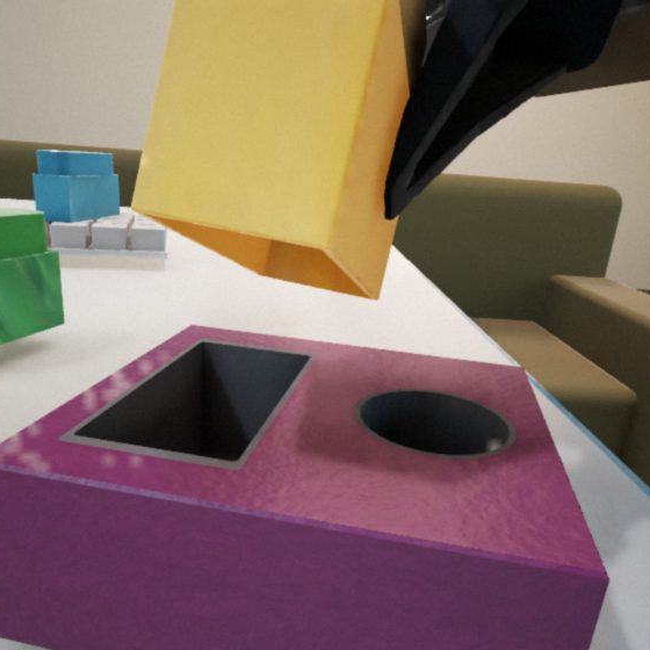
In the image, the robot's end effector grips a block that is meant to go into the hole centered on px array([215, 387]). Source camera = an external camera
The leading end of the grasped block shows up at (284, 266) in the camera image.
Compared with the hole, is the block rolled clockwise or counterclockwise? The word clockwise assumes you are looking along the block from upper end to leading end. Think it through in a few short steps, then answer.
Across its leading end, its midline runs from (211, 251) to (361, 282)
Matched to the hole, that would run from (209, 250) to (361, 283)
So it's rolled about 3° clockwise
Answer: Clockwise
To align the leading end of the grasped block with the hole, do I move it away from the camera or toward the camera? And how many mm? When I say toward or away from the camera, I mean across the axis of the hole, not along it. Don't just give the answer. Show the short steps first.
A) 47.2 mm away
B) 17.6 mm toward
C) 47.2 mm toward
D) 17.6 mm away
Leading end at (284, 266), hole at (215, 387)
Gap along the axis ≈ 32.7 mm
Pushed straight in, it lands at (276, 420)
Its miss has a component of 31.4 px toward the camera
Scale that way ≈ 1.78 px/mm
Offset = 31.4 / 1.78 = 17.6 mm
Answer: D
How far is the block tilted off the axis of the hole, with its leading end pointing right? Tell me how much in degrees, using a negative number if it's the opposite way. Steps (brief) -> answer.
Leading end at (284, 266)
30 mm back along its center line: (319, 111)
If it were straight, that would be at (292, 95)
The difference has a component of 31.3 px right
At about 5.46 px/mm, that's 31.3 / 5.46 = 5.7 mm
Its upper end leans asin(5.7 / 30) = 11° that way, so its leading end points left
Answer: -11
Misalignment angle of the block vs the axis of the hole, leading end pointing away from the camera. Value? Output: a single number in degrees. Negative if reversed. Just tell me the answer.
-16
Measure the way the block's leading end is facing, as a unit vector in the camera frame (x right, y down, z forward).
[-0.23, 0.97, 0.05]
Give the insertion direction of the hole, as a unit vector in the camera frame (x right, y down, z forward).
[-0.07, 0.94, 0.34]
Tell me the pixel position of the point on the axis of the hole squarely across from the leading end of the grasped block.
(216, 248)
